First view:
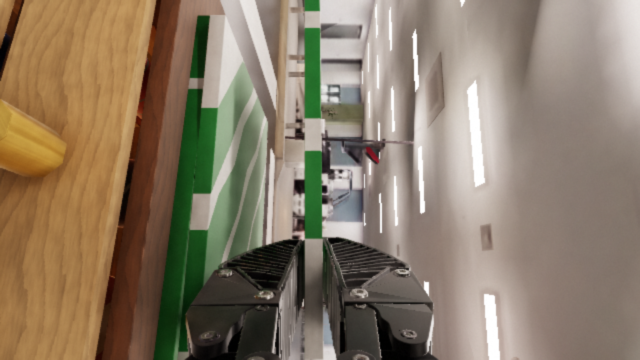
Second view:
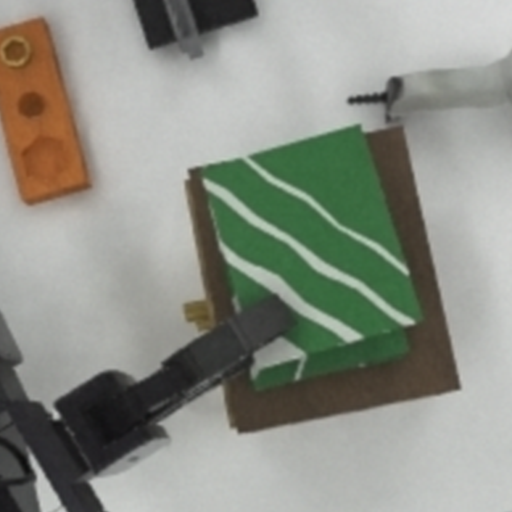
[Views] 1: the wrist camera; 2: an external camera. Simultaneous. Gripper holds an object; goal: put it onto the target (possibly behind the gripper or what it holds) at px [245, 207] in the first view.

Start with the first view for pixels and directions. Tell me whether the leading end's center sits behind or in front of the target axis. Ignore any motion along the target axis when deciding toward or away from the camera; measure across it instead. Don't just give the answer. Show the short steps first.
The first view: leading end at [308, 187], target at [245, 207]
The second view: leading end at [310, 245], target at [307, 275]
Let g be the gap along the axis, d the offset away from the first view's camera, and s the offset downward in the first view
s ≈ -11.8 mm
In the first view it looks 35.0 mm out along the axis: 0.98 g + 0.22 d + 0.01 s = 35.0
In the second view it looks 2.9 mm across the axis (right is positive): 0.93 d + 0.37 s = 2.9
Solving: g = 34.1 mm, d = 7.8 mm
Answer: behind

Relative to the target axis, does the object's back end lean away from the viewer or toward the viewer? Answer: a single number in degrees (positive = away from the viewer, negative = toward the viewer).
+1

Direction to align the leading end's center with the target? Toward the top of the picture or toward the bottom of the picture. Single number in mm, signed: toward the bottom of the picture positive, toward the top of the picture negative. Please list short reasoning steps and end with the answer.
Leading end at [308, 187], target at [245, 207]
Gap along the axis ≈ 34.2 mm
Pushed straight on, it lands at [248, 186]
Its miss has a component of 21.2 px toward the top of the picture
Scale that way ≈ 1.79 px/mm
Offset = 21.2 / 1.79 = 11.8 mm
Answer: +11.8

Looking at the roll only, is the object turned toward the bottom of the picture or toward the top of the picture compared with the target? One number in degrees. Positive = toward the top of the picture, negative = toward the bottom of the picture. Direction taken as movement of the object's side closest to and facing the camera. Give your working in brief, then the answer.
Across its leading end, its midline runs from [308, 65] to [308, 327]
Matched to the target, that would run from [308, 68] to [308, 328]
So it's rolled about 2° toward the bottom of the picture
Answer: -2
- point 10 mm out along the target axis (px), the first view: [263, 207]
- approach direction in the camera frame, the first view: [-1.00, -0.01, 0.02]
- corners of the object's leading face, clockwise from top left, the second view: [201, 172], [359, 127], [421, 321], [258, 369]
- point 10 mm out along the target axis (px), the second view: [307, 272]
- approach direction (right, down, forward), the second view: [0.02, 0.10, 1.00]
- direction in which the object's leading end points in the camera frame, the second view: [0.01, 0.12, 0.99]
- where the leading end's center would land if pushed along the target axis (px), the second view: [310, 257]

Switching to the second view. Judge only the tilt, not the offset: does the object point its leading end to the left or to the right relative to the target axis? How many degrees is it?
left, 1 degree

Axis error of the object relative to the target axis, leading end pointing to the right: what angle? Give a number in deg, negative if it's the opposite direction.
-1
